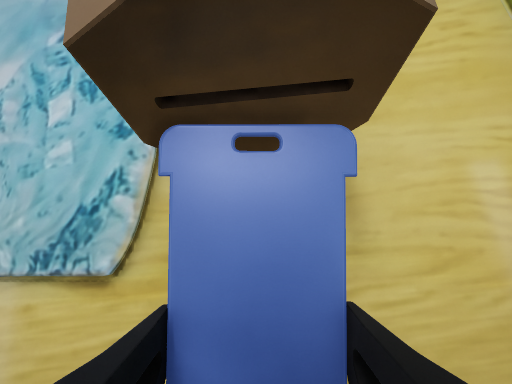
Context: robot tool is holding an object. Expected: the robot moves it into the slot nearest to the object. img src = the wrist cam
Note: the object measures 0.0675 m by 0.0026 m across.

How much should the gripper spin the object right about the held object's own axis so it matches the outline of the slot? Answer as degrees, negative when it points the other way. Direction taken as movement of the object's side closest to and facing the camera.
1
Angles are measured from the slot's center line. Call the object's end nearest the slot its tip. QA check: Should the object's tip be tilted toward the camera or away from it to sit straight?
The tip should be tilted 15° away from the camera.
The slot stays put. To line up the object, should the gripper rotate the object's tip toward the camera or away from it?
Rotate the tip 15° away from the camera.
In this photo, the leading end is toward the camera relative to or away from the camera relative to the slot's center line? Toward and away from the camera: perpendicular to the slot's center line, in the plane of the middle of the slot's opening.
Toward
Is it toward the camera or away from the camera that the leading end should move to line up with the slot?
Away
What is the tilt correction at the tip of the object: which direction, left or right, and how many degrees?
Left, 7°
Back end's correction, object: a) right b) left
a
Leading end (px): [257, 124]
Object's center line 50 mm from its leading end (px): [256, 272]
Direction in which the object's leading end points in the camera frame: [0.01, -1.00, 0.05]
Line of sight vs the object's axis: 75°
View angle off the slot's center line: 55°
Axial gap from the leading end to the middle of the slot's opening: 14 mm
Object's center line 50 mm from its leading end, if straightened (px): [273, 274]
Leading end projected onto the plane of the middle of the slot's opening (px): [253, 89]
